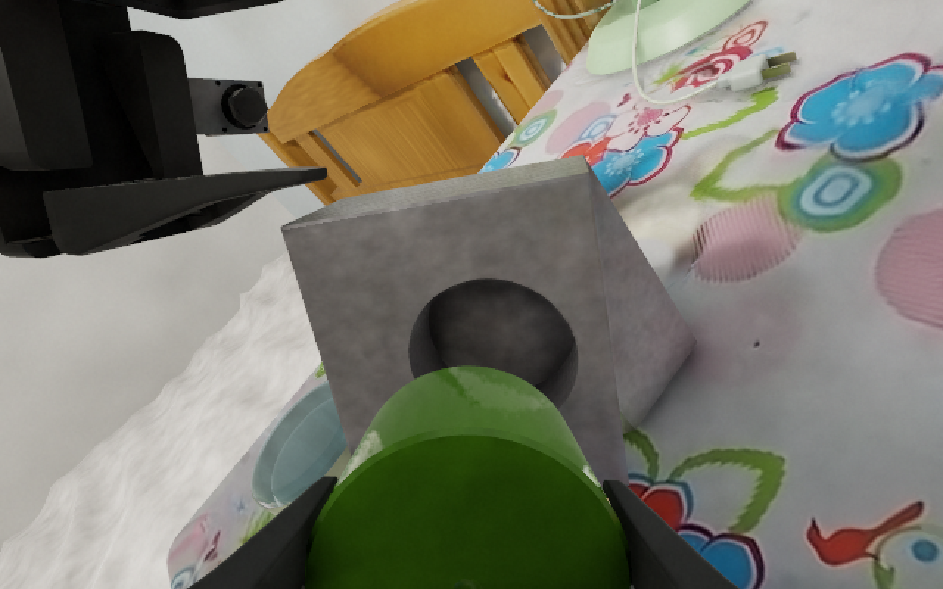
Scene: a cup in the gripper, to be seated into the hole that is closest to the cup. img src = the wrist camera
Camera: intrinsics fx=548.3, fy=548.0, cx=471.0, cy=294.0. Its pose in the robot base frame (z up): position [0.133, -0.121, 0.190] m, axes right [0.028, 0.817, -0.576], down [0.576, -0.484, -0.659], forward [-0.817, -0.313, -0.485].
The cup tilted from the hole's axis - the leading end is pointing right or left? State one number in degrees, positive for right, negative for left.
-5

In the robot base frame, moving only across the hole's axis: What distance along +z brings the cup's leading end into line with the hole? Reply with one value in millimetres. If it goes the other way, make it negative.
+6.0

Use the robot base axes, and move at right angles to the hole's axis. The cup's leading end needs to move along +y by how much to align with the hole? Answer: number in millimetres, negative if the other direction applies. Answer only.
+3.8

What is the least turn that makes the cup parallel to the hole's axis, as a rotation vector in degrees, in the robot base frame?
[5, 8, -15]

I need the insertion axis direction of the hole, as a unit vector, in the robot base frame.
[-0.95, 0.00, -0.32]

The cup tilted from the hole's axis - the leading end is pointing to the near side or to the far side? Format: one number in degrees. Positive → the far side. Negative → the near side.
+17

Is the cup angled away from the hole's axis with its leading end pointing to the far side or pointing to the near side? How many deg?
Far side, 17 deg

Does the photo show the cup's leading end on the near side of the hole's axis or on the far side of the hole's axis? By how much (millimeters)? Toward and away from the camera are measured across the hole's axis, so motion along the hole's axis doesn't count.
Far side, 7.1 mm

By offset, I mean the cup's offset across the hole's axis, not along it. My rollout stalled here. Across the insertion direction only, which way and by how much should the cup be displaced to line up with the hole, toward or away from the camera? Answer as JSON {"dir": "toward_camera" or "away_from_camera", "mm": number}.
{"dir": "toward_camera", "mm": 7.1}

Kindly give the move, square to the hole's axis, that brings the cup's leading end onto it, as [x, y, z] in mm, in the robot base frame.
[-2.0, 3.8, 6.0]
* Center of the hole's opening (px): [491, 359]
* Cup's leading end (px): [468, 474]
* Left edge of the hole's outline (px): [409, 337]
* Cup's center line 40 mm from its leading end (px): [467, 573]
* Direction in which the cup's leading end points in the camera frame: [0.00, -0.07, 1.00]
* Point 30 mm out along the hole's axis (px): [477, 411]
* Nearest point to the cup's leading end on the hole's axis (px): [466, 448]
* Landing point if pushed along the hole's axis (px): [492, 381]
